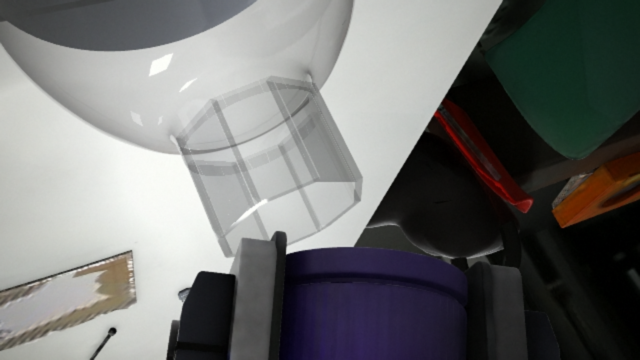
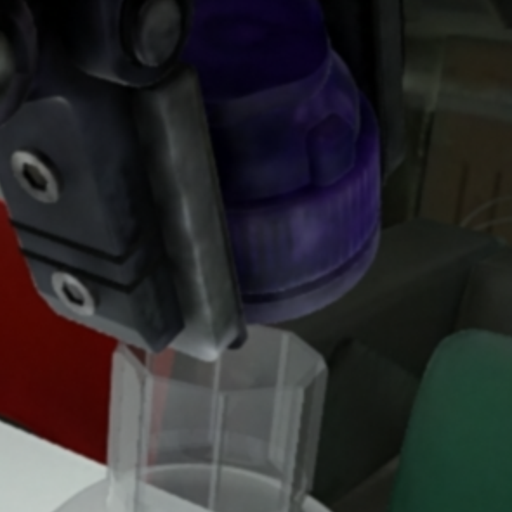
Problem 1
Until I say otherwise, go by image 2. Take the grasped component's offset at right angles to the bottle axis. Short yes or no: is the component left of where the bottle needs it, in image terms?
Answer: No
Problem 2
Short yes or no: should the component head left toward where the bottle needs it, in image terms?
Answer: Yes
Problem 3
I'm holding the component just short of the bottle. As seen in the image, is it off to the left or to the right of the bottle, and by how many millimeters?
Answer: To the right, 1.9 mm
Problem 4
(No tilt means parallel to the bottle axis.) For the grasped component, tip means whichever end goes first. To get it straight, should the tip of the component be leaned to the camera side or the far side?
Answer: Lean it 26° to the camera side.
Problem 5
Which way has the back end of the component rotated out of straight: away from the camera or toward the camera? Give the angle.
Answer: Toward the camera, 26°
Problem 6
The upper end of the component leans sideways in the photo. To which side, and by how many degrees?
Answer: Left, 8°
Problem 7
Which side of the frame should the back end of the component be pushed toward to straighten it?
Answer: Right
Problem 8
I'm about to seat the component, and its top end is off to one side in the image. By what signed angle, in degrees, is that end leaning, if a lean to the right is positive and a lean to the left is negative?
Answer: -8°
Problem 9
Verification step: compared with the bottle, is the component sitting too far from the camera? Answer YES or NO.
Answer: YES
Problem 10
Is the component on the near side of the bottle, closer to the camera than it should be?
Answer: No
